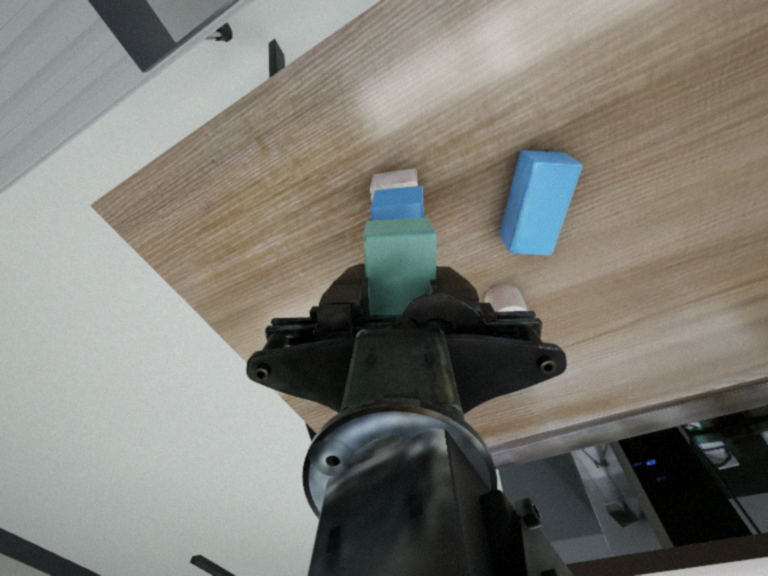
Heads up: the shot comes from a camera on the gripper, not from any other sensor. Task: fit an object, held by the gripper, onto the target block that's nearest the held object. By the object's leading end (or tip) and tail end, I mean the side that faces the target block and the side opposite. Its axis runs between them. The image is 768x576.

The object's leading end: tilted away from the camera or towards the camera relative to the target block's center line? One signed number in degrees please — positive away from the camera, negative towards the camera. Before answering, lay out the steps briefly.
Leading end at (399, 279)
20 mm back along its center line: (399, 294)
If it were straight, that would be at (398, 301)
The difference has a component of 6.7 px towards the camera
At about 1.78 px/mm, that's 6.7 / 1.78 = 3.8 mm
Its tail end leans asin(3.8 / 20) = 11° that way, so its leading end points away from the camera
So: 11
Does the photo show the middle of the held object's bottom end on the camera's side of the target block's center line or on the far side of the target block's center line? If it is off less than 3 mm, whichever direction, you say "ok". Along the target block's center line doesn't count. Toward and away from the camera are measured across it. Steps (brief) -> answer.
Leading end at (399, 279), target block at (400, 254)
Gap along the axis ≈ 34.2 mm
Pushed straight on, it lands at (400, 248)
Its miss has a component of 6.9 px towards the camera
Scale that way ≈ 1.51 px/mm
Offset = 6.9 / 1.51 = 4.6 mm
So: camera's side
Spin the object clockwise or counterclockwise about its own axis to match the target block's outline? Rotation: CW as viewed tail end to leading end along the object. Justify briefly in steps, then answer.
Across its leading end, its midline runs from (370, 279) to (429, 278)
Matched to the target block, that would run from (370, 281) to (429, 276)
So it's rolled about 3° clockwise
So: counterclockwise
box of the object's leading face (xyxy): [366, 217, 429, 332]
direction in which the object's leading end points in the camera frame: [0.04, -0.38, 0.92]
